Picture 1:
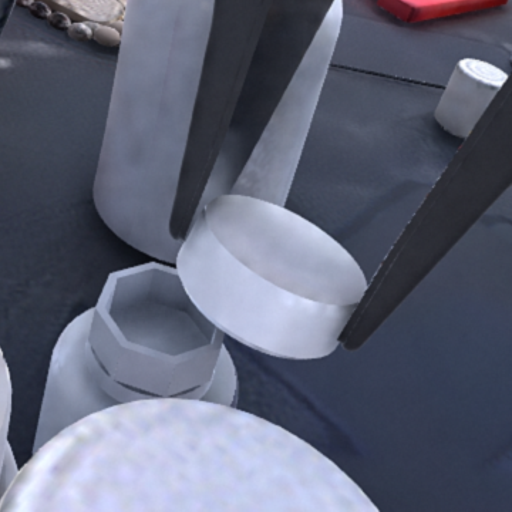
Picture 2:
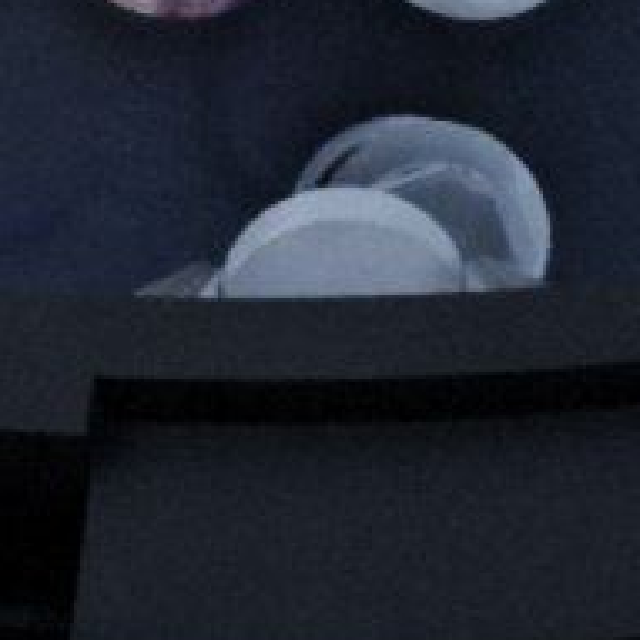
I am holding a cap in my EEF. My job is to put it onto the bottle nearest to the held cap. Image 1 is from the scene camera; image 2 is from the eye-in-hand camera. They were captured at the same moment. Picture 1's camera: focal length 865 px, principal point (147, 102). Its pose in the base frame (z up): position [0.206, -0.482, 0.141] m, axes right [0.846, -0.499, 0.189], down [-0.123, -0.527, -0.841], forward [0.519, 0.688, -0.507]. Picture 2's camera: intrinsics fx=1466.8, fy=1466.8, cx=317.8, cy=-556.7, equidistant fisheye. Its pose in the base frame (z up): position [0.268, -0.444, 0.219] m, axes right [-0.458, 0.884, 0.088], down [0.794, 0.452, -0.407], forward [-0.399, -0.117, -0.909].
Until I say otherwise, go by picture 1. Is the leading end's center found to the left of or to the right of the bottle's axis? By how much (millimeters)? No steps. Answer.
13.0 mm right
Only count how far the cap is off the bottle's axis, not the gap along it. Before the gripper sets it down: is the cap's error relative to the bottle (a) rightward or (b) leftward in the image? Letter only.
a
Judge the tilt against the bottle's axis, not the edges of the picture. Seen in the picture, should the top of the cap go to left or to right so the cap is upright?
left
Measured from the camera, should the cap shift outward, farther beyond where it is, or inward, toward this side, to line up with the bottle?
Outward
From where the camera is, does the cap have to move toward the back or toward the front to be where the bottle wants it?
back
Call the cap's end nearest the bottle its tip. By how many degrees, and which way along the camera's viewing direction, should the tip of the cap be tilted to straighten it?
12° away from the camera
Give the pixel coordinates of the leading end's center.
(253, 302)
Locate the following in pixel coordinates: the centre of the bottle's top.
(163, 309)
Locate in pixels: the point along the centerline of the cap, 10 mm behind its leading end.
(283, 249)
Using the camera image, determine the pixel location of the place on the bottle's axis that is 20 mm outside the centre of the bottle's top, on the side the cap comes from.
(190, 211)
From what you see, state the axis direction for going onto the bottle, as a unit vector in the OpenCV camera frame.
[-0.19, 0.84, 0.51]
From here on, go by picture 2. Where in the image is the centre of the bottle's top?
(445, 257)
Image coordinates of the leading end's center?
(343, 293)
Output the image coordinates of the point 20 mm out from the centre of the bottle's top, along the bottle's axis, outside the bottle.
(479, 280)
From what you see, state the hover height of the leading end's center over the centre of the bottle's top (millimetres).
8.2
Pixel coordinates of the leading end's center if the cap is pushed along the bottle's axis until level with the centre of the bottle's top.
(336, 282)
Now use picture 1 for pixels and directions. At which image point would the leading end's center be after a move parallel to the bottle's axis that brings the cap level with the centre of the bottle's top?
(240, 340)
